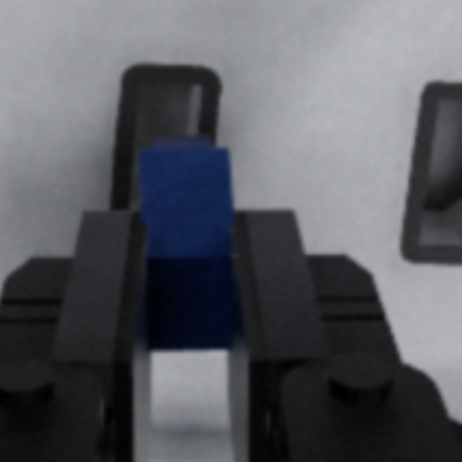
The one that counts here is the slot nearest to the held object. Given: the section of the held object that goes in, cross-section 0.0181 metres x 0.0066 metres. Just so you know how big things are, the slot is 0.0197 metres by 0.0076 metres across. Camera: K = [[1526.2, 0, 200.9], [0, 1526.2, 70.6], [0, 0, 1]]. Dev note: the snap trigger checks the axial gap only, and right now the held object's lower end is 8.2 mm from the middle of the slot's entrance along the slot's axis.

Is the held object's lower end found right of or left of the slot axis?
Right
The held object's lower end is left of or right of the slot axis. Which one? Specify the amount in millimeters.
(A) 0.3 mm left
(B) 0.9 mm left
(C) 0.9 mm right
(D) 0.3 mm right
C
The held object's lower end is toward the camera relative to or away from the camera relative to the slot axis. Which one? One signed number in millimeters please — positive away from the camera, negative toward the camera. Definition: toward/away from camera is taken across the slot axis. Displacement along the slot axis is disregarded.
+3.0
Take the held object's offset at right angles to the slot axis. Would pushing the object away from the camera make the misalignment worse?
Yes
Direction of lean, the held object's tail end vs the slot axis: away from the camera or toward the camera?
Toward
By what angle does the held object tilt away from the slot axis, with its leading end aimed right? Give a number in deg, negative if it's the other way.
+3
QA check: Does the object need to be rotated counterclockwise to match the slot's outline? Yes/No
No
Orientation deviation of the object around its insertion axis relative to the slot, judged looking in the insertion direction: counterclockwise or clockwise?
counterclockwise
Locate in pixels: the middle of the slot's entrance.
(164, 162)
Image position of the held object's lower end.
(182, 209)
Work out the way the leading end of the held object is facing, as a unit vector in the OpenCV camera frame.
[-0.04, -0.25, 0.97]
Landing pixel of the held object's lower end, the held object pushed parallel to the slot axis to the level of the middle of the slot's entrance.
(176, 183)
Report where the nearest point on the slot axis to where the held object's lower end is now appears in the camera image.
(170, 187)
